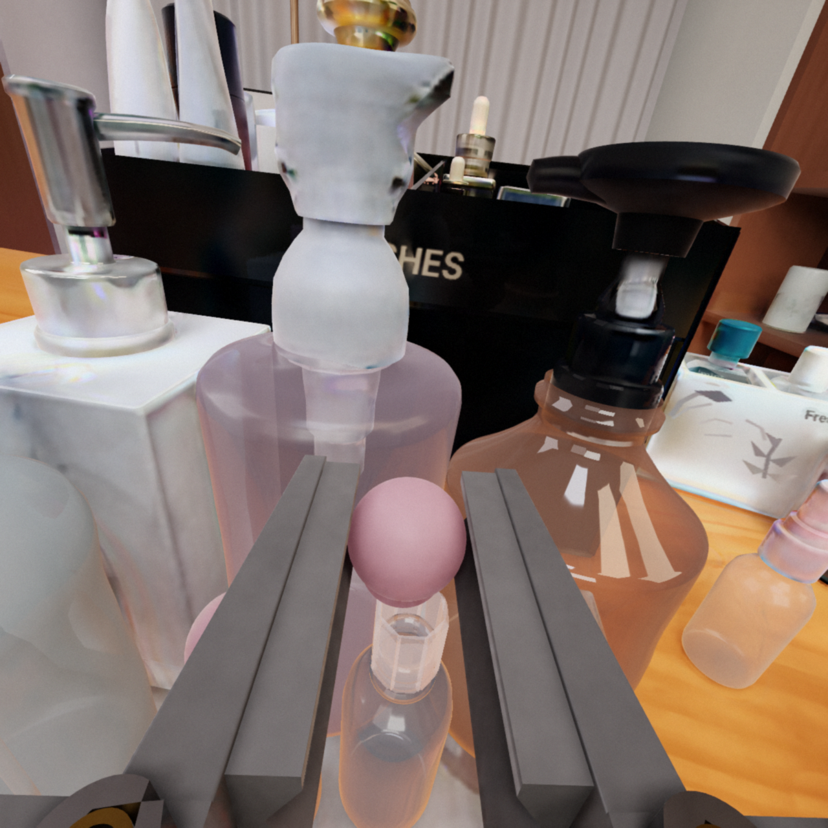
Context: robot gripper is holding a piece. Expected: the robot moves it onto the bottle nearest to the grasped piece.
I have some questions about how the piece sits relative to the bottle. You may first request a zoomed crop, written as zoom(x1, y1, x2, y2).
zoom(230, 390, 520, 680)
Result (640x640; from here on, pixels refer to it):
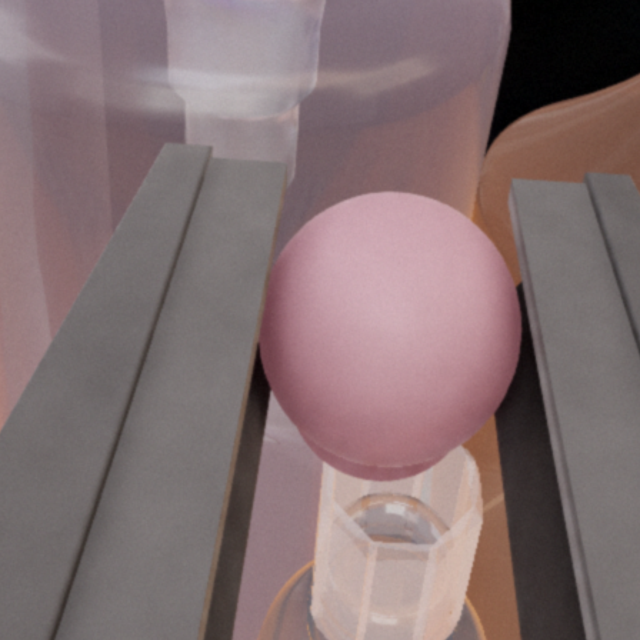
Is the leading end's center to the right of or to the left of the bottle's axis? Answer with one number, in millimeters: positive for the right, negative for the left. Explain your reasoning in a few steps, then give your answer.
Leading end at [380, 390], bottle at [403, 479]
Gap along the axis ≈ 10.9 mm
Pushed straight on, it lands at [371, 458]
Its miss has a component of 34.9 px to the left
Scale that way ≈ 8.99 px/mm
Offset = 34.9 / 8.99 = 3.9 mm
Final answer: -3.9
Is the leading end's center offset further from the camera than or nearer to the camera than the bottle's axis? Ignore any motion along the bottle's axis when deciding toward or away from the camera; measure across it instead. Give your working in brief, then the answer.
Leading end at [380, 390], bottle at [403, 479]
Gap along the axis ≈ 10.9 mm
Pushed straight on, it lands at [371, 458]
Its miss has a component of 15.1 px further from the camera
Scale that way ≈ 7.84 px/mm
Offset = 15.1 / 7.84 = 1.9 mm
Final answer: Further
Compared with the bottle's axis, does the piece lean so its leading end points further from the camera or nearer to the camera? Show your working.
If it were straight, the piece would be seen about 41° from end-on
It's seen about 28° from end-on
Its back end leans 41 - 28 = 13° nearer to the camera, so its leading end points further from the camera
Final answer: Further
